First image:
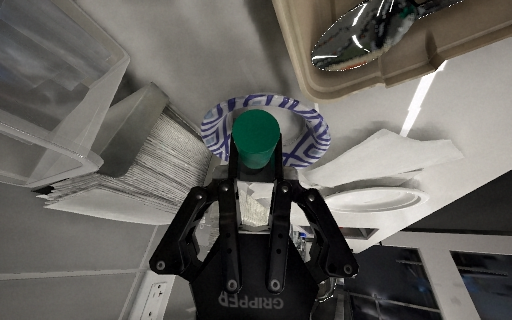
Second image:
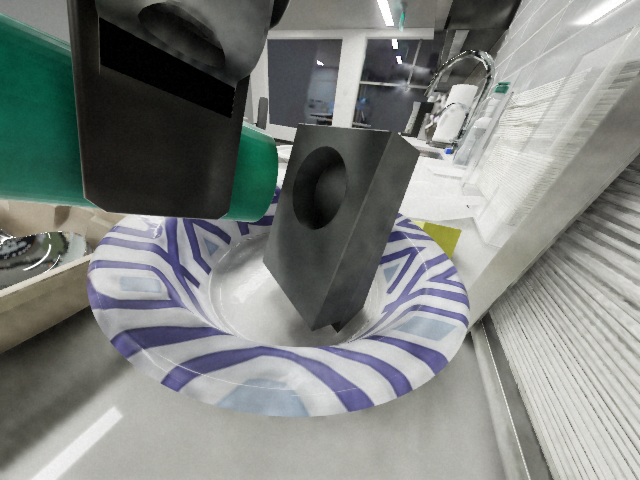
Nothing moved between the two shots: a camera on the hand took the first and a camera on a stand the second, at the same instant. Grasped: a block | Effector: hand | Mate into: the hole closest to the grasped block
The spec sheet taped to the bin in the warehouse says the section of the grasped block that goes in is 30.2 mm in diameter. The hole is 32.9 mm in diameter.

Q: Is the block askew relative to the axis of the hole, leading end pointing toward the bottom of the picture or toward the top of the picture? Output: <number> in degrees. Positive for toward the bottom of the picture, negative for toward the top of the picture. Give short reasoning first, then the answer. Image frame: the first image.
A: Leading end at (255, 154)
50 mm back along its center line: (256, 135)
If it were straight, that would be at (257, 135)
The difference has a component of 0.4 px toward the bottom of the picture
At about 1.39 px/mm, that's 0.4 / 1.39 = 0.3 mm
Its back end leans asin(0.3 / 50) = 0° that way
So: 0
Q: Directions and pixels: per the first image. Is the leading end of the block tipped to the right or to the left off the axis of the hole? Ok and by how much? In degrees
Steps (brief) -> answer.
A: Leading end at (255, 154)
50 mm back along its center line: (256, 135)
If it were straight, that would be at (257, 135)
The difference has a component of 1.2 px to the left
At about 1.47 px/mm, that's 1.2 / 1.47 = 0.8 mm
Its back end leans asin(0.8 / 50) = 1° that way, so its leading end points to the right
So: right, 1 degree
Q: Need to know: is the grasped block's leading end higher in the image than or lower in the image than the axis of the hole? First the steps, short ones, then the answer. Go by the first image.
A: Leading end at (255, 154), hole at (251, 160)
Gap along the axis ≈ 22.4 mm
Pushed straight in, it lands at (254, 159)
Its miss has a component of 1.6 px toward the top of the picture
Scale that way ≈ 0.86 px/mm
Offset = 1.6 / 0.86 = 1.9 mm
So: higher
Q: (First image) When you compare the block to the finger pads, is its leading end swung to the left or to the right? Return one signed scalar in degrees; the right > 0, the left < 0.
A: -1
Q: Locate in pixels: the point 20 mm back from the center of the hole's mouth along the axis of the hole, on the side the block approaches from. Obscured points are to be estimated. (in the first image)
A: (251, 156)
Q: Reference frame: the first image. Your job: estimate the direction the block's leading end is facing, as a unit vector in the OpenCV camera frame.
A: [-0.02, 0.21, 0.98]
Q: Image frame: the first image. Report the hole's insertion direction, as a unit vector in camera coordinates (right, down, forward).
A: [-0.04, 0.22, 0.97]
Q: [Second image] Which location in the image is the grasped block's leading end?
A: (256, 178)
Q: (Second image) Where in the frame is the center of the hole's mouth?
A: (315, 189)
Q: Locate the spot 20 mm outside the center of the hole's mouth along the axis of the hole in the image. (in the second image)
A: (269, 176)
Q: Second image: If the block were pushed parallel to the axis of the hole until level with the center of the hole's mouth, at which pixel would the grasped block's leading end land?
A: (308, 191)
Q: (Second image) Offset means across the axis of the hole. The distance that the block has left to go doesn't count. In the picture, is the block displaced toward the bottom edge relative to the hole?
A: Yes
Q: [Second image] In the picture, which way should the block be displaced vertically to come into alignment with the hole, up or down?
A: Up
